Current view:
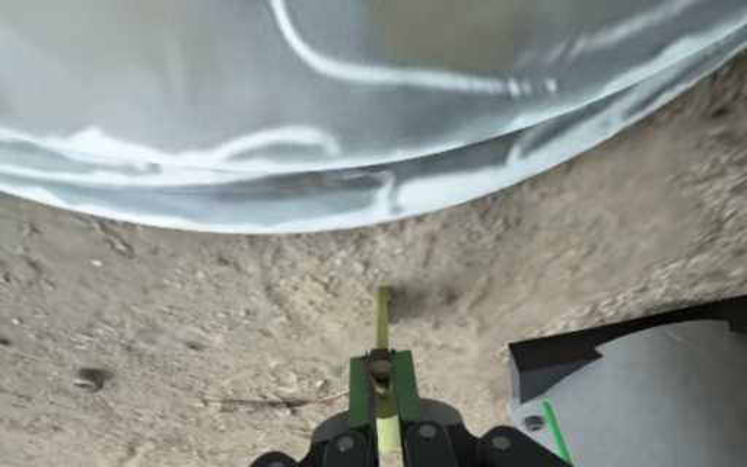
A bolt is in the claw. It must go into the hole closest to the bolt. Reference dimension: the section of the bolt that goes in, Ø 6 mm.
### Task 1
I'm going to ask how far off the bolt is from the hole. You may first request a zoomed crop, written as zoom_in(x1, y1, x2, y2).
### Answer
zoom_in(290, 290, 440, 440)
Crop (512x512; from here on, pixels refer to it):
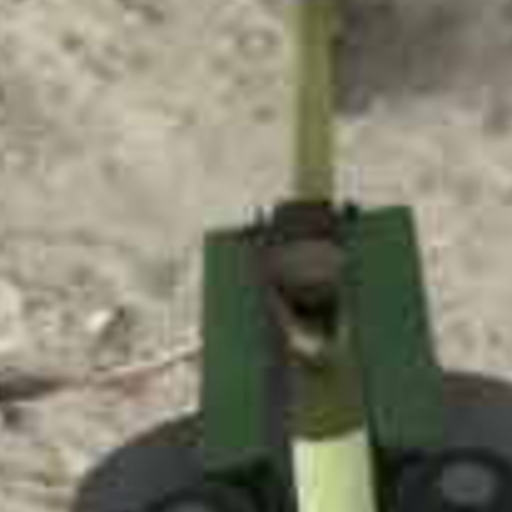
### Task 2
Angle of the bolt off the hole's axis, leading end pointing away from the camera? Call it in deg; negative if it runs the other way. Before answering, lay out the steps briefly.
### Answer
If it were straight, the bolt would be seen about 26° from end-on
It's seen about 21° from end-on
Its rear end leans 26 - 21 = 5° nearer to the camera, so its leading end points further from the camera
Answer: 5
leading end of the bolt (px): x=313, y=329
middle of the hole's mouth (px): x=313, y=341
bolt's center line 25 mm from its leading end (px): x=306, y=240
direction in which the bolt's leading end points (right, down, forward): [0.05, 0.67, 0.74]
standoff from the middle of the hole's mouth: 2.2 mm
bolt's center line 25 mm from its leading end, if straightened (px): x=307, y=222
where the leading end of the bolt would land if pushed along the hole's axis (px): x=313, y=338
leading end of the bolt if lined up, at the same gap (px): x=312, y=332
